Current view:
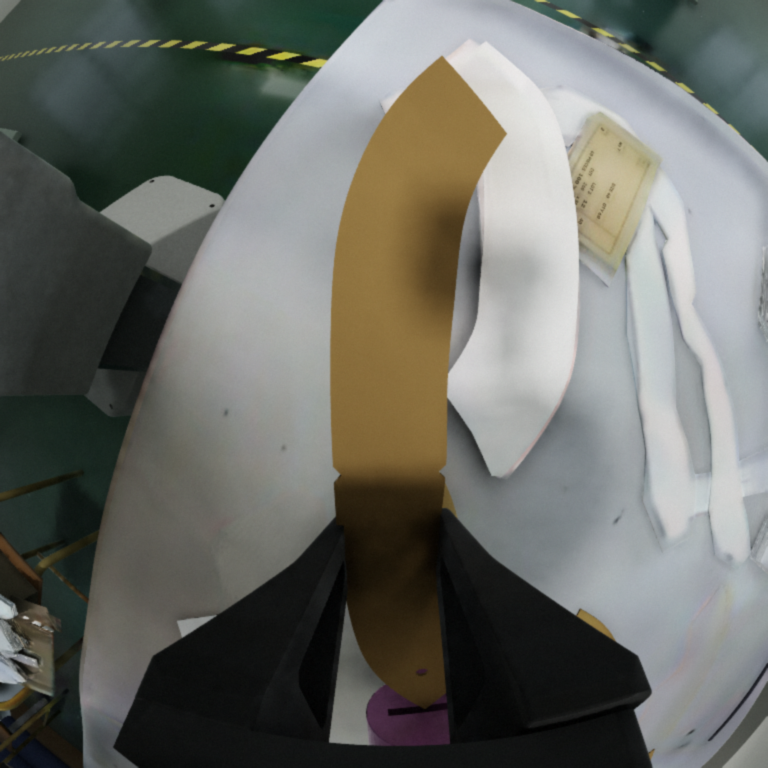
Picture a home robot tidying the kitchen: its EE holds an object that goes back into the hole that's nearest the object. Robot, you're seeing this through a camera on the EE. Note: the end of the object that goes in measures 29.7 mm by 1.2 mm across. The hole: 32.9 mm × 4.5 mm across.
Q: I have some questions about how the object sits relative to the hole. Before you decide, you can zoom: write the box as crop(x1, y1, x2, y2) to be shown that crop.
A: crop(310, 528, 550, 768)
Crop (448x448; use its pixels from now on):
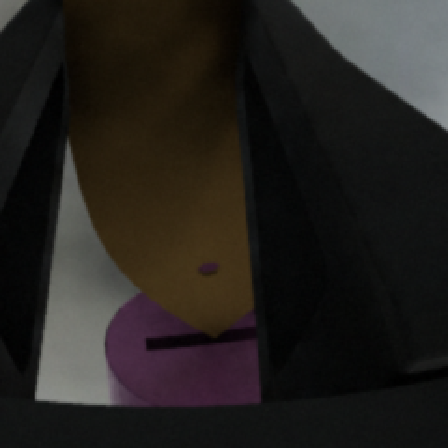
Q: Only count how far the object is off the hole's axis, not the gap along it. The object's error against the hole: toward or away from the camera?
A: Toward
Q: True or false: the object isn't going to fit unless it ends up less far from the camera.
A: False
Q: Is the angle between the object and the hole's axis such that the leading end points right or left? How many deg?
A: 2° left
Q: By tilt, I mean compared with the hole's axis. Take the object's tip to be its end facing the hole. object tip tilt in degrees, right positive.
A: -2
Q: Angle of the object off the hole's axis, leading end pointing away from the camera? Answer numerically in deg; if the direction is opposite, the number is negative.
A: 11
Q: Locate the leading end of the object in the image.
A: (214, 336)
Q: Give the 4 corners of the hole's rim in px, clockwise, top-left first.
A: (144, 338), (282, 321), (286, 333), (146, 350)
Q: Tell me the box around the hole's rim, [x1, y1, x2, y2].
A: [144, 321, 286, 350]
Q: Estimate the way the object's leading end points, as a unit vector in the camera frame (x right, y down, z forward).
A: [0.00, 0.98, 0.18]
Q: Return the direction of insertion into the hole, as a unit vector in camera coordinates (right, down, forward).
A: [0.03, 1.00, -0.02]
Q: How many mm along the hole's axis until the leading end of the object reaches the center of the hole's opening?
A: 3.5 mm
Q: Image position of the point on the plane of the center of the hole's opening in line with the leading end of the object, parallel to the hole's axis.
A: (213, 345)
